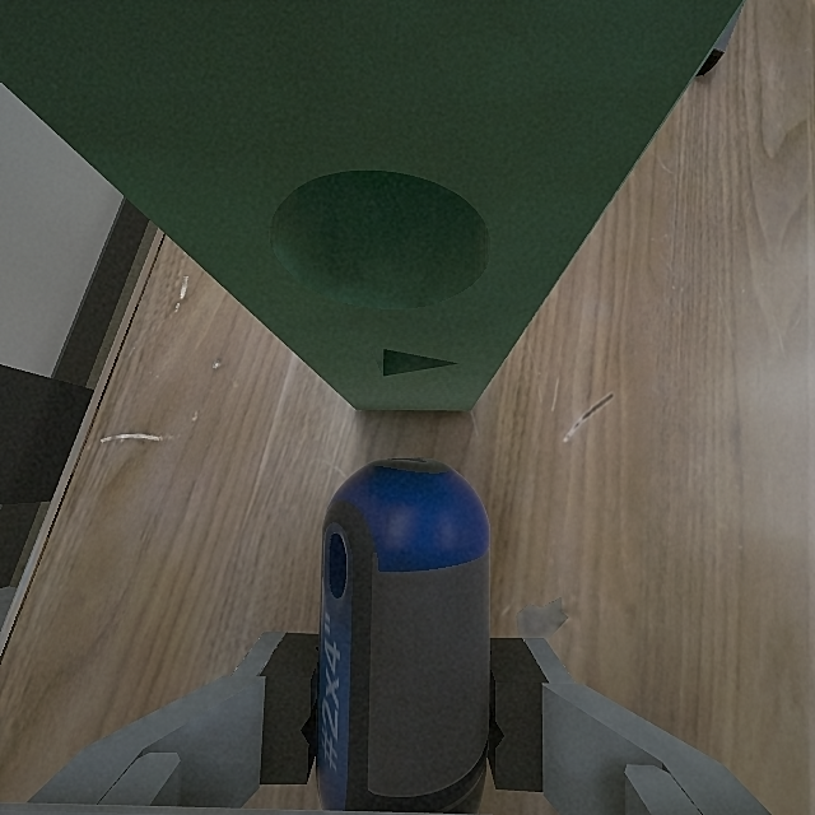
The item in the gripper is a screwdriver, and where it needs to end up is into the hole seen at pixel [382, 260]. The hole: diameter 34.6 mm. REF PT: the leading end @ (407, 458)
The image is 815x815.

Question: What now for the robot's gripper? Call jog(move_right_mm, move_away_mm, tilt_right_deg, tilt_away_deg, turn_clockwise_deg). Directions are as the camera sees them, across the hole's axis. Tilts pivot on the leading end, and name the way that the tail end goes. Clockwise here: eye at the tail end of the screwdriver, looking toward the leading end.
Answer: jog(-5.6, -22.0, 0, -7, 0)

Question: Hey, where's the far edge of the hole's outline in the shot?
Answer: (385, 309)

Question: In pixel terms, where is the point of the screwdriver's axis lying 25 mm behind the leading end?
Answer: (405, 581)

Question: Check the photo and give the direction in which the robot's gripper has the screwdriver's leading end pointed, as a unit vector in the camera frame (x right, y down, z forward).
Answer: [0.02, -1.00, 0.07]

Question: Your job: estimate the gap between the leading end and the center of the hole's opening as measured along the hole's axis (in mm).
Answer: 31

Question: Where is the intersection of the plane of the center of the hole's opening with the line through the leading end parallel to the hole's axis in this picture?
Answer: (410, 319)
